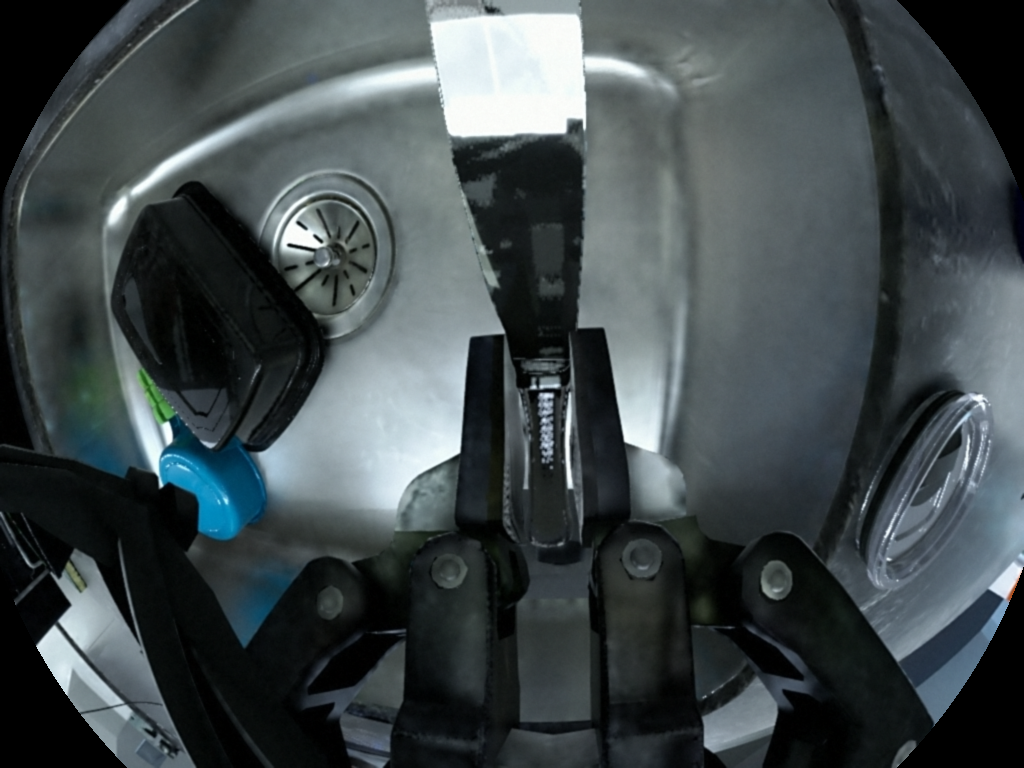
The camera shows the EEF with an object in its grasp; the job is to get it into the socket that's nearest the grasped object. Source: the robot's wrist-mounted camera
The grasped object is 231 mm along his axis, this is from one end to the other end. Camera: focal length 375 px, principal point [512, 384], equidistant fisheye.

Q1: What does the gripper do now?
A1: Swing the object's rear end 2 deg away from the viewer, pivoting on its leading end. Shift the object 6.3 mm to the right and 3.1 mm toward the viewer. Then push it straight in.

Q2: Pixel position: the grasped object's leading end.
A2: [549, 539]

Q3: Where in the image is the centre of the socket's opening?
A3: [561, 552]

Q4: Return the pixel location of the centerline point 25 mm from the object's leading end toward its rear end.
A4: [548, 520]

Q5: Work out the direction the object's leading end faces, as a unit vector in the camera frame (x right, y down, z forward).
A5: [0.09, 0.67, 0.74]

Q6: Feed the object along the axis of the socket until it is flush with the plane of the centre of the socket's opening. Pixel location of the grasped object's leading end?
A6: [548, 545]

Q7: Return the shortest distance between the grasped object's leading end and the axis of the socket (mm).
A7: 7.0
